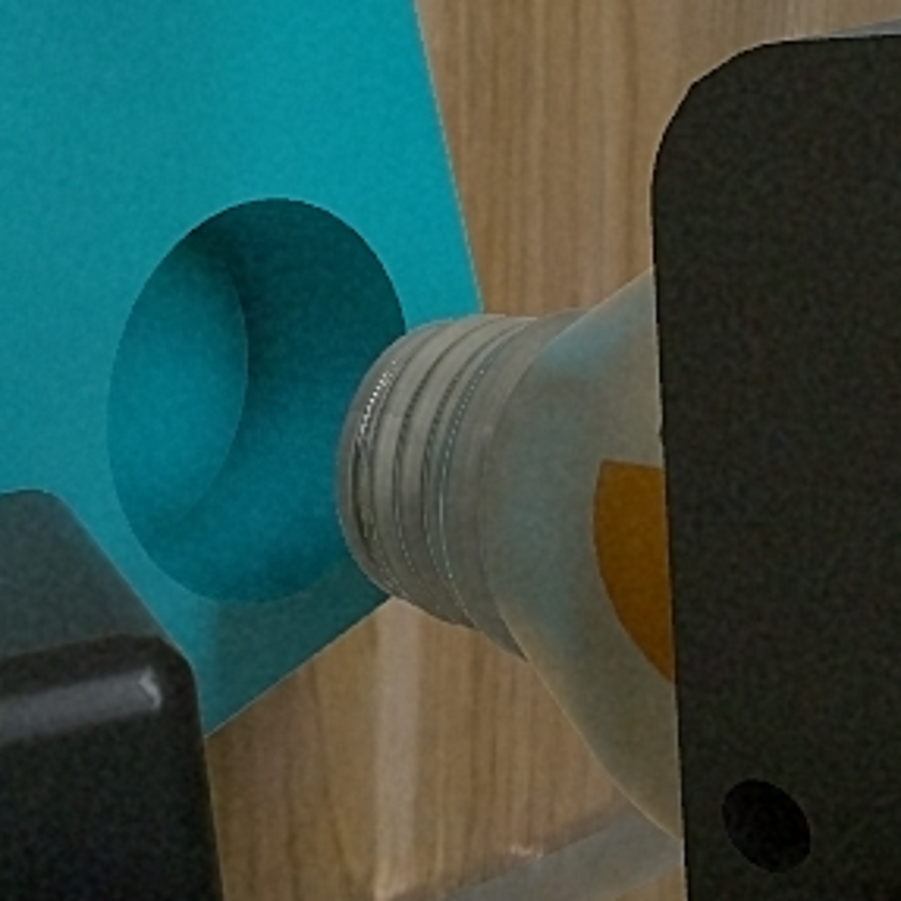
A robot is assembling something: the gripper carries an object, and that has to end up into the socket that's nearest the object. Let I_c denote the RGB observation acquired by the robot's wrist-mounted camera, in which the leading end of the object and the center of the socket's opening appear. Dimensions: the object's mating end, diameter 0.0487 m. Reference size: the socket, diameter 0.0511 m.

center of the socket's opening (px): (271, 404)
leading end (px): (438, 462)
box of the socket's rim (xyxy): [107, 199, 411, 604]
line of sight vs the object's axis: 46°
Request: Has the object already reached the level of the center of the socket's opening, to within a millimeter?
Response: no
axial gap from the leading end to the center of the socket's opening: 26.0 mm
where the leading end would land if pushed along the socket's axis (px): (286, 432)
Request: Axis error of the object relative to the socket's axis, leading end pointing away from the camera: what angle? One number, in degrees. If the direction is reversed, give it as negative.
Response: 2
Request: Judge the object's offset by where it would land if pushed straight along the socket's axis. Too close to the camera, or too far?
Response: Too far.
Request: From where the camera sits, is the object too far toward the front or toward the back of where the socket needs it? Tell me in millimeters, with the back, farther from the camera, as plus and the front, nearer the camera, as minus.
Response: +3.5 mm
